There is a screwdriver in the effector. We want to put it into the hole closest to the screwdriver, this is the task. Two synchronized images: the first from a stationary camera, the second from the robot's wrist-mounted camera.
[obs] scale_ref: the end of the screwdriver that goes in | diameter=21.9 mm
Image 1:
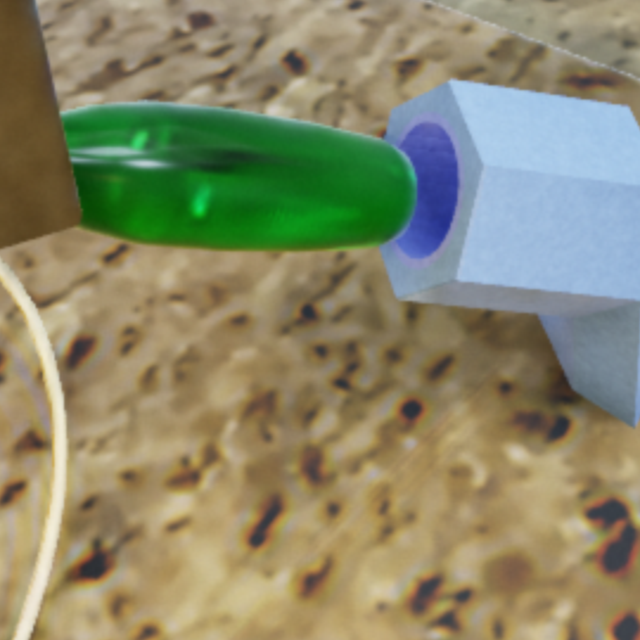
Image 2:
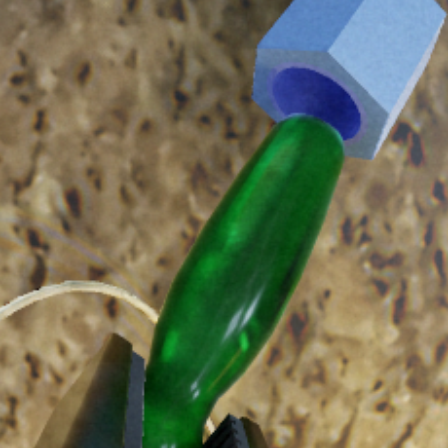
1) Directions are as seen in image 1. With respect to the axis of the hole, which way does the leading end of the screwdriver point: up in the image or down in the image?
up
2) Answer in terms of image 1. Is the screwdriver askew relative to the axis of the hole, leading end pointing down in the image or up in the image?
up
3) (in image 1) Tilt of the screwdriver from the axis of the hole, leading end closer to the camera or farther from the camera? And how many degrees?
5 degrees farther
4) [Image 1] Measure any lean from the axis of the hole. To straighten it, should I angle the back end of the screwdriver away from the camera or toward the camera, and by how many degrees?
Away from the camera, 5 degrees
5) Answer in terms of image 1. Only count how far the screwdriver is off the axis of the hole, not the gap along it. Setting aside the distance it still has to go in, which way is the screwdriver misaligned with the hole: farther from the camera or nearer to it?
Nearer
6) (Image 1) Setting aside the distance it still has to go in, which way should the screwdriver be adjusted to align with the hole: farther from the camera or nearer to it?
Farther
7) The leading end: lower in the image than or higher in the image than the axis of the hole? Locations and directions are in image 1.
lower
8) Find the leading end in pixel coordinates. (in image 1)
(398, 195)
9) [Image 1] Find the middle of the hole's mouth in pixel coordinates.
(422, 190)
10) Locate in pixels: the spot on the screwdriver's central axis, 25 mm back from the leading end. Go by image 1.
(274, 184)
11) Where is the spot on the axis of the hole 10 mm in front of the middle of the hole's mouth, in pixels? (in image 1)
(372, 183)
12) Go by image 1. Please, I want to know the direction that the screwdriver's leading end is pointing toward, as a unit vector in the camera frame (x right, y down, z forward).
[0.88, 0.14, 0.46]
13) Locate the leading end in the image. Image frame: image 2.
(315, 131)
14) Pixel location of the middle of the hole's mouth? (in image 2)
(315, 105)
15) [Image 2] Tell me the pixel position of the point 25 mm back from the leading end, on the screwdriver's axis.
(271, 215)
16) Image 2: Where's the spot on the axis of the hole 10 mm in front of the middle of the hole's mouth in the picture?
(296, 134)
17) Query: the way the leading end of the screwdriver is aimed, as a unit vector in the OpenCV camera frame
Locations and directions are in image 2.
[0.42, -0.70, 0.57]
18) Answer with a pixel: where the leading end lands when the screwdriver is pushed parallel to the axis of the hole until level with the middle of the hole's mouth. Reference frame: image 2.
(327, 113)
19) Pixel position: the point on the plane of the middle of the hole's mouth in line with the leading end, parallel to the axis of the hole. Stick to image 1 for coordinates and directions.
(429, 199)
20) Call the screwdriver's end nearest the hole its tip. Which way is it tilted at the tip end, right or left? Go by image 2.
left
